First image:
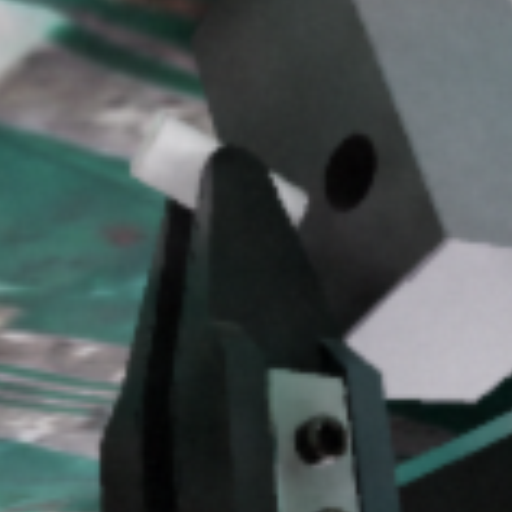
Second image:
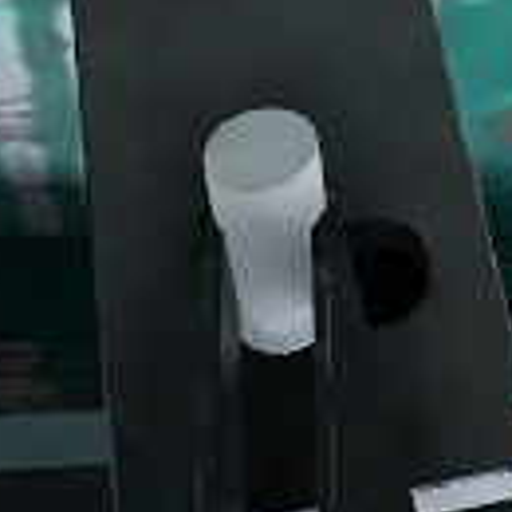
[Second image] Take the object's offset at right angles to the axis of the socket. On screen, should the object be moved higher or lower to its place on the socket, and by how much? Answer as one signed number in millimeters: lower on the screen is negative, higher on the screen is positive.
+4.7 mm
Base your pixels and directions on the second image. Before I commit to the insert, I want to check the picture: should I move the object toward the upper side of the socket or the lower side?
Move it toward the upper side in the picture.
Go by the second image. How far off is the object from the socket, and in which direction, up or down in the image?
4.7 mm down
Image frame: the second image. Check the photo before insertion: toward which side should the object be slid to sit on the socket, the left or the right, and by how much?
The right, 7.6 mm
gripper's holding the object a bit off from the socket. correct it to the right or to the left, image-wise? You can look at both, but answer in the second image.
to the right
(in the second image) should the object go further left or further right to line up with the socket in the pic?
further right
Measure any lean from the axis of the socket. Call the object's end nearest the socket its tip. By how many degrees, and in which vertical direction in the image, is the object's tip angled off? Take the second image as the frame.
24° down
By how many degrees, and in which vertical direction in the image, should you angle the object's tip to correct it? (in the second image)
24° up
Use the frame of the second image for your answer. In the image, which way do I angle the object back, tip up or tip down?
Tip up
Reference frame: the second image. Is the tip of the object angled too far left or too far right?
Too far right
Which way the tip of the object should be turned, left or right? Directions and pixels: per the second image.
It should be turned to the left.
